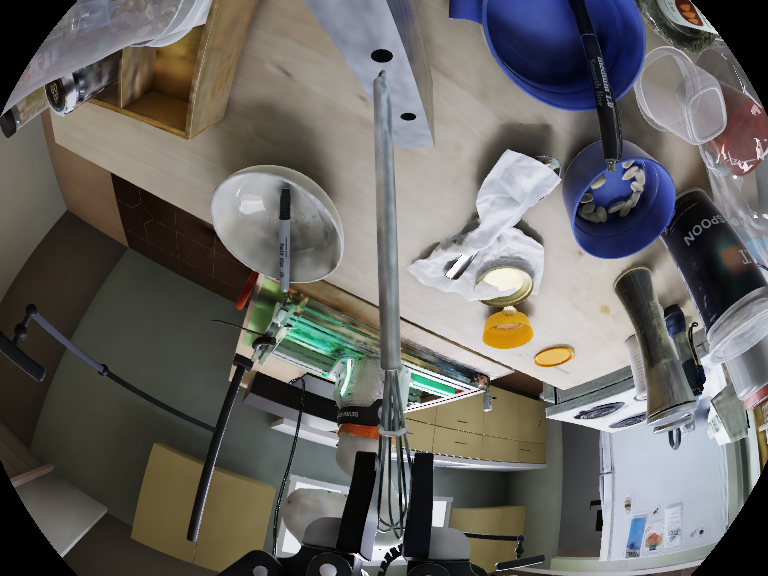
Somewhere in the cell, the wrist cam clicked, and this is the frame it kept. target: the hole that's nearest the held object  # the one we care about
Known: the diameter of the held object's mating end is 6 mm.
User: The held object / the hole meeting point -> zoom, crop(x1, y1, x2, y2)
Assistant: crop(330, 20, 440, 130)
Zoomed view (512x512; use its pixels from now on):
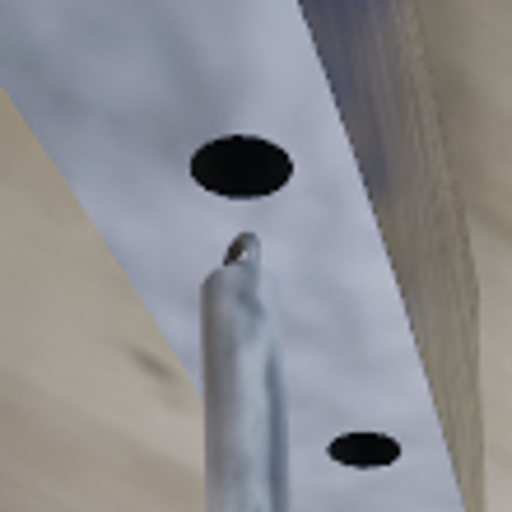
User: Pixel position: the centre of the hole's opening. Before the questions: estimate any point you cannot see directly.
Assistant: x=241, y=168
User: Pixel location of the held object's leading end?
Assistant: x=238, y=239
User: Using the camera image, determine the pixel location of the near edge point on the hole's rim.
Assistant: x=242, y=135
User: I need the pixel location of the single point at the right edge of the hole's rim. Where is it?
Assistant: x=293, y=170
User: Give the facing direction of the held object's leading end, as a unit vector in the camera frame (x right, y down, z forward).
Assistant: [-0.03, -1.00, -0.01]
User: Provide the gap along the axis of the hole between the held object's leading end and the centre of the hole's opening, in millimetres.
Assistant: 8.3 mm
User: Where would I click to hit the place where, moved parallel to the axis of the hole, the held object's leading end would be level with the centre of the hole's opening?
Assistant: x=241, y=166
